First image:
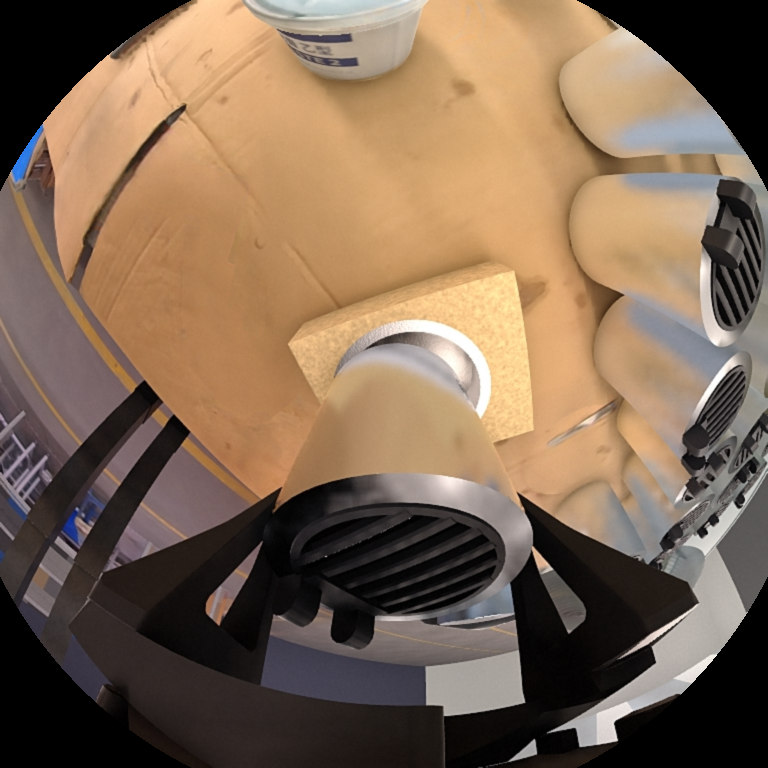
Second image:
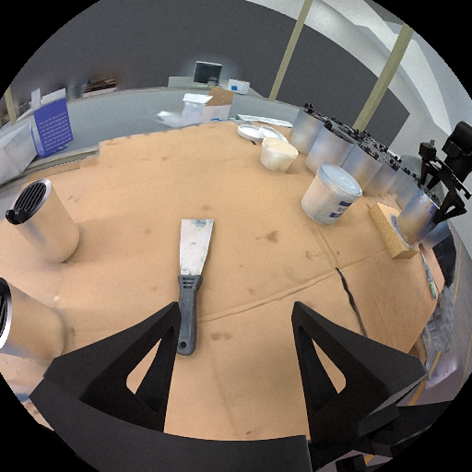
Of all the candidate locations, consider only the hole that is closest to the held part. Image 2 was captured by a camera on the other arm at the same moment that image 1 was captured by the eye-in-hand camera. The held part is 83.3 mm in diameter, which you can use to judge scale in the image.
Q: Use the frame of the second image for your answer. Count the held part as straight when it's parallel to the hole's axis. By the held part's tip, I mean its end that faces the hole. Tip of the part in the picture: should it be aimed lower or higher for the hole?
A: higher
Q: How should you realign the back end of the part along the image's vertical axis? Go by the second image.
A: Tilt it down
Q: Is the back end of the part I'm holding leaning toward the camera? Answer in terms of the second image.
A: Yes.
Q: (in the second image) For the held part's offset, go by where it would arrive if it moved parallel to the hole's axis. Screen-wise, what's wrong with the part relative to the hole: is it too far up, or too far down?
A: It's too far down on the screen.
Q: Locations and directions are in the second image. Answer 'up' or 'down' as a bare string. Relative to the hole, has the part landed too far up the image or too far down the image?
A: down
